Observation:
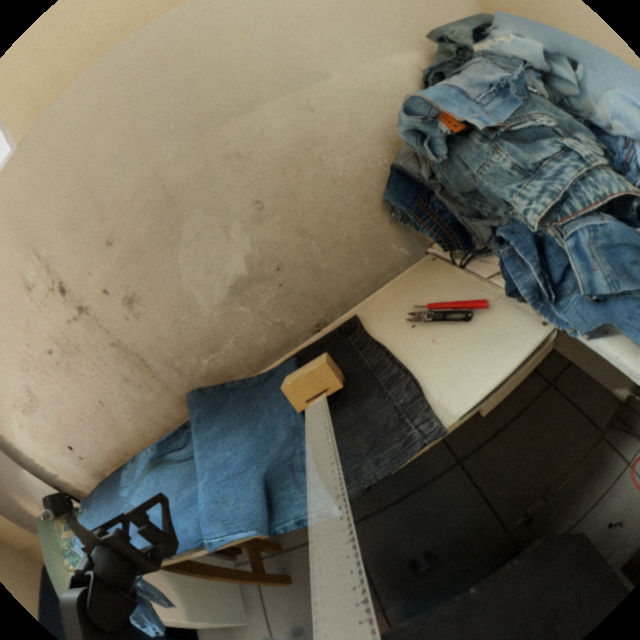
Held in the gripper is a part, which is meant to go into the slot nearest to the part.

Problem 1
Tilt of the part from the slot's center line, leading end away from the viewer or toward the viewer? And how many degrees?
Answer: 1 degree away

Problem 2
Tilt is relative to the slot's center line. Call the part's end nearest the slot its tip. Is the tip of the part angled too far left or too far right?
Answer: Too far left

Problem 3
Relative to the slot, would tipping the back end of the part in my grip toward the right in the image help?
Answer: No

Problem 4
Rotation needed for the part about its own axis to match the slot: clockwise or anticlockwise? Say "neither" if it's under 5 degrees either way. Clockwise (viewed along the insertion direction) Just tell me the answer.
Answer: clockwise

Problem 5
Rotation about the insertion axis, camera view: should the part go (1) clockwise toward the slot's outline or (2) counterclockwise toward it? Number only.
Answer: 1

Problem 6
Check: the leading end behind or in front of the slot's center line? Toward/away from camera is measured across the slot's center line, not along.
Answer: behind

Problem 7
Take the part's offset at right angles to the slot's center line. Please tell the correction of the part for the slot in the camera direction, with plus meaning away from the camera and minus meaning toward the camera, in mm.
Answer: -6.6 mm

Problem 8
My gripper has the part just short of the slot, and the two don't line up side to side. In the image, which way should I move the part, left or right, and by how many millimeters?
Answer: Right, 2.0 mm
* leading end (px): (315, 401)
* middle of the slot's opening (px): (317, 395)
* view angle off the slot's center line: 22 degrees
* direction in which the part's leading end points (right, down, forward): [-0.06, -0.11, 0.99]

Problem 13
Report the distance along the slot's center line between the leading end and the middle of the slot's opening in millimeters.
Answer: Hard to tell at this size: roughly 0 to 17 mm. A closer look would help.
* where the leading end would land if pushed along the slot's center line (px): (315, 400)
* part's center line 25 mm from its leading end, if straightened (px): (314, 409)
